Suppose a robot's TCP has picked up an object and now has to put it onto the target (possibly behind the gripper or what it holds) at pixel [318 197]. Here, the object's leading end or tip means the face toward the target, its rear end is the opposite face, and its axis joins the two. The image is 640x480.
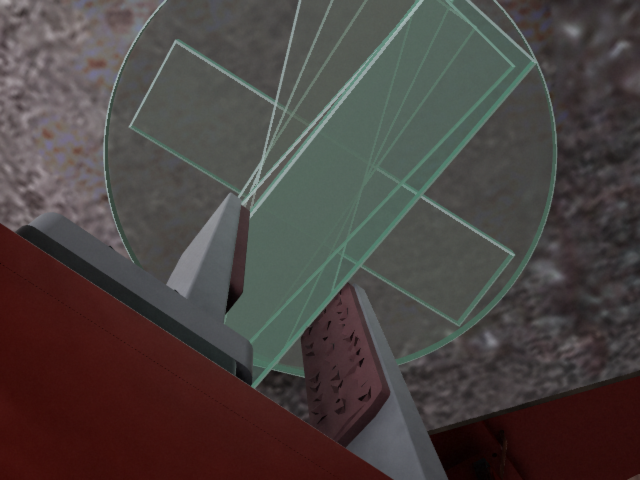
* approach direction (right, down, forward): [0.02, -0.32, 0.95]
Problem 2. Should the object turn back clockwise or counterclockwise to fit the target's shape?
clockwise
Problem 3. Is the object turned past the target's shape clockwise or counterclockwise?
counterclockwise
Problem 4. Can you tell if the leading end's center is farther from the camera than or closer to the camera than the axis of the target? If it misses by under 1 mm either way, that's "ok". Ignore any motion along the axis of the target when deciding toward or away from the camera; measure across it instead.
ok
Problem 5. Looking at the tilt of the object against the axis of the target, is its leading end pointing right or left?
left
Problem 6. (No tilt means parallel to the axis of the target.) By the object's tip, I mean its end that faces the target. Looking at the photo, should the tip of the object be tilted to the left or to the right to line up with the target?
To the right.
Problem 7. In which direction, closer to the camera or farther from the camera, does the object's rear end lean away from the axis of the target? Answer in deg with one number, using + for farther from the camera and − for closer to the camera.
0
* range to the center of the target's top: 18.4 cm
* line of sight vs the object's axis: 18 degrees
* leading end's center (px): (317, 220)
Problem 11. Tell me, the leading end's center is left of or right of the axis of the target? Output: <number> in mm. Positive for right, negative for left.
0.3
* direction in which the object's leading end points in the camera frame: [-0.05, -0.33, 0.94]
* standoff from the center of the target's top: 20.7 mm
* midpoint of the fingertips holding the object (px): (274, 274)
